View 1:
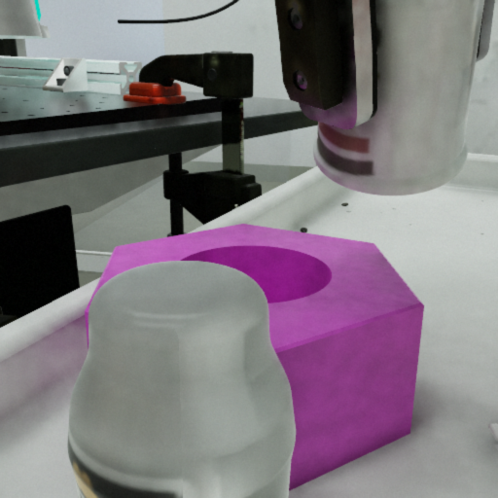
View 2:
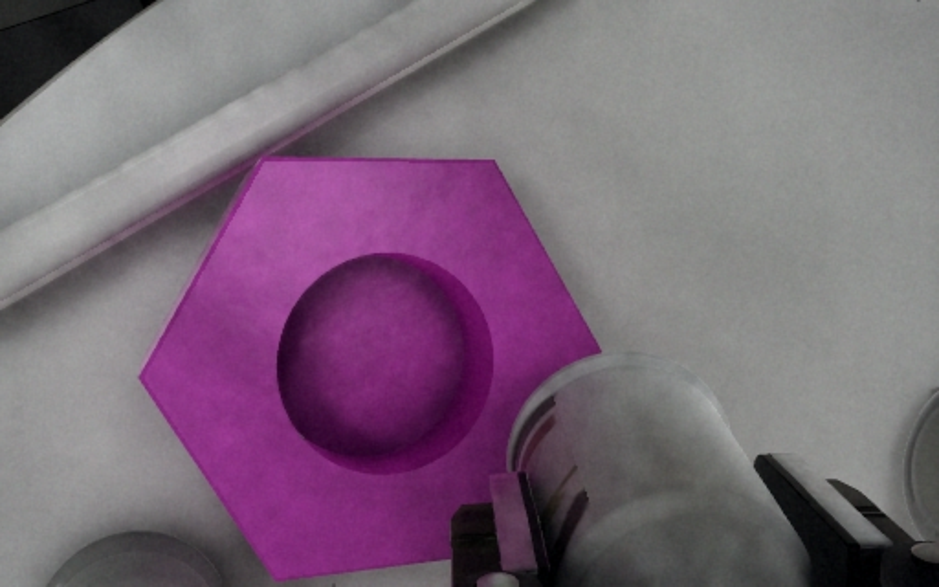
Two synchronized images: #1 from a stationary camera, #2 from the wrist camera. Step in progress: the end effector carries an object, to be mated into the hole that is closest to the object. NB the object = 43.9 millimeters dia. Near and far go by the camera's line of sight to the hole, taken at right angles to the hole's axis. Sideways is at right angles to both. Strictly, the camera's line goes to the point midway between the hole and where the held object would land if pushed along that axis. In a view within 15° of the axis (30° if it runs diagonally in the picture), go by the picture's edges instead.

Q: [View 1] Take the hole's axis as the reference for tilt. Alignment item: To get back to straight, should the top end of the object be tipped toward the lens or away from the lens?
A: The top end should be tipped 22° away from the lens.

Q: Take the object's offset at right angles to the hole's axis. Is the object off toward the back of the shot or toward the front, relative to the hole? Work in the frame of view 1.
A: Toward the back

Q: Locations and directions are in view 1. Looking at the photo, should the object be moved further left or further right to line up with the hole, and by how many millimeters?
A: Further left, 39.2 mm

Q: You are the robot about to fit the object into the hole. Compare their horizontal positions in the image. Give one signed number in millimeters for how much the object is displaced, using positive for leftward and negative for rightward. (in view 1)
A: -39.2 mm

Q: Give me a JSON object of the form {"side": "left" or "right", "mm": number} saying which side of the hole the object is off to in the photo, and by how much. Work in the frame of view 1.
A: {"side": "right", "mm": 39.2}

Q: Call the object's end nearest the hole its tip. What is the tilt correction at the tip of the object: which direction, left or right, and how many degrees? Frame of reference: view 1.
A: Left, 3°

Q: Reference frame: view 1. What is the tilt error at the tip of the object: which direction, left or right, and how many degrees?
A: Right, 3°

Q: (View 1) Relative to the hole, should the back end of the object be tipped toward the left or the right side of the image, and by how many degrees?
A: Toward the right side, 3 degrees
